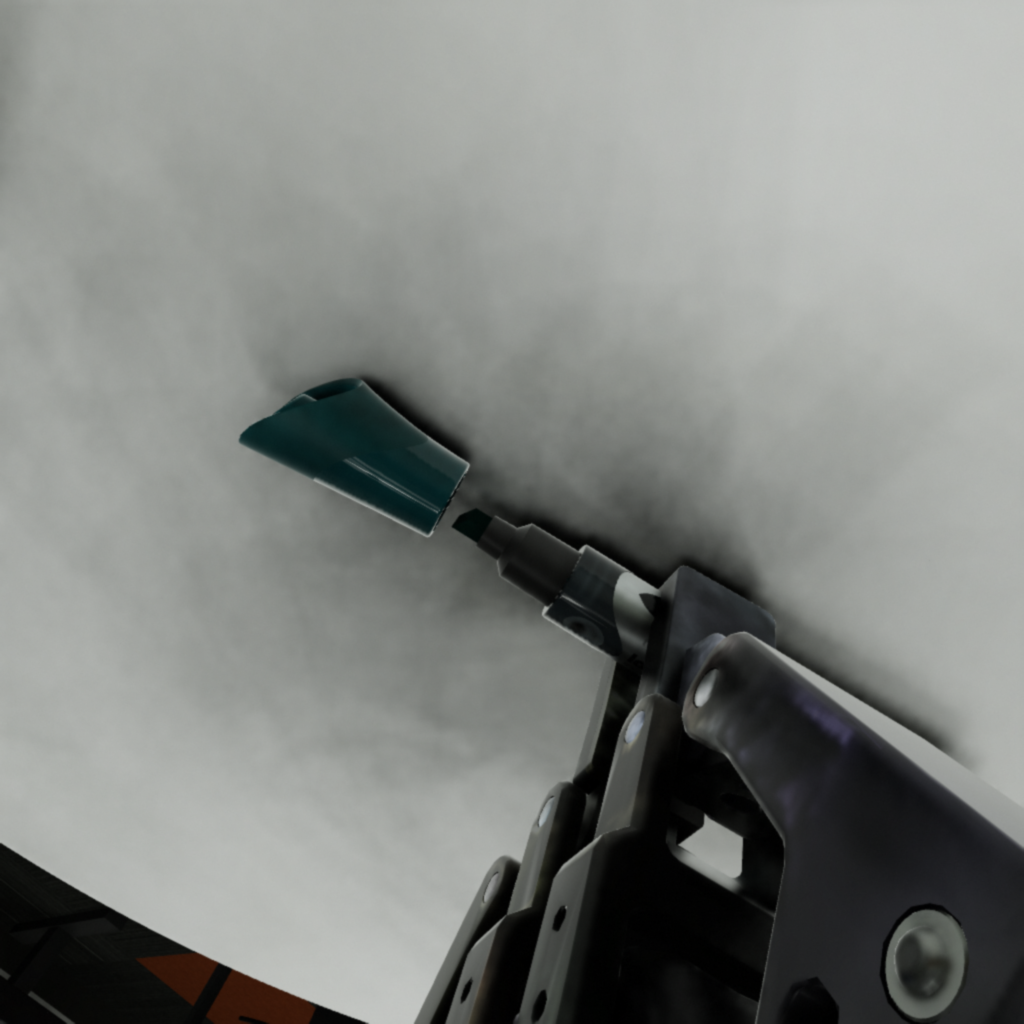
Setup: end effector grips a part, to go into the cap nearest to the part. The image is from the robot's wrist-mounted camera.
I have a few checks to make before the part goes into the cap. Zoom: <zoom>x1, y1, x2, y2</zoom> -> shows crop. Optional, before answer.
<zoom>400, 410, 600, 610</zoom>
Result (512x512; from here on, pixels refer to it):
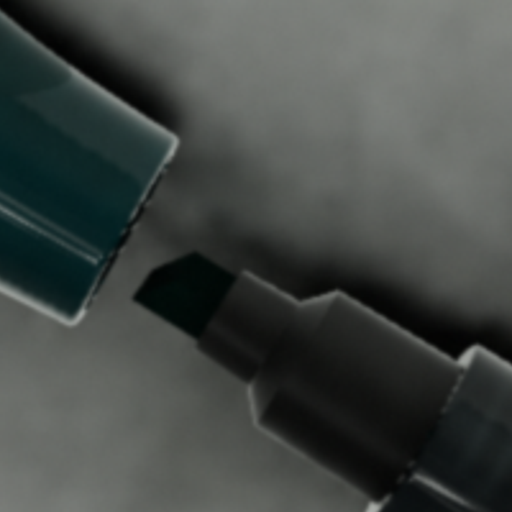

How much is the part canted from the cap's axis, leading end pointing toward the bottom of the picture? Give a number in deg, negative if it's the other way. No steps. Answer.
-2.8

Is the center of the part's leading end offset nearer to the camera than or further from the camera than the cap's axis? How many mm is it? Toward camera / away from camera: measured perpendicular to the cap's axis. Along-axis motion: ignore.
Unclear from this view: probably between 13.0 mm nearer and 10.0 mm further. A closer look or another angle would help.
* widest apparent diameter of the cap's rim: 179 px
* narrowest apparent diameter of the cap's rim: 7 px
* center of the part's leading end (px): (147, 273)
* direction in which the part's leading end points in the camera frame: [-0.85, -0.53, 0.01]
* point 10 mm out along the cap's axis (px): (242, 297)
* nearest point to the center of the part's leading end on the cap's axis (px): (159, 251)
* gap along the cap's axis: 2.8 mm
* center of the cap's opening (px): (127, 233)
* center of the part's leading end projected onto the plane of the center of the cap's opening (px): (115, 255)

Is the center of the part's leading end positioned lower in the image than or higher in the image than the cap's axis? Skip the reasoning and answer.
lower

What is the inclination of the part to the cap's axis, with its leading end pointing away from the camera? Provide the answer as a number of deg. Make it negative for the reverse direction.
3.3

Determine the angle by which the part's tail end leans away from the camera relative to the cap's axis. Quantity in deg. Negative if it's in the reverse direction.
-3.3
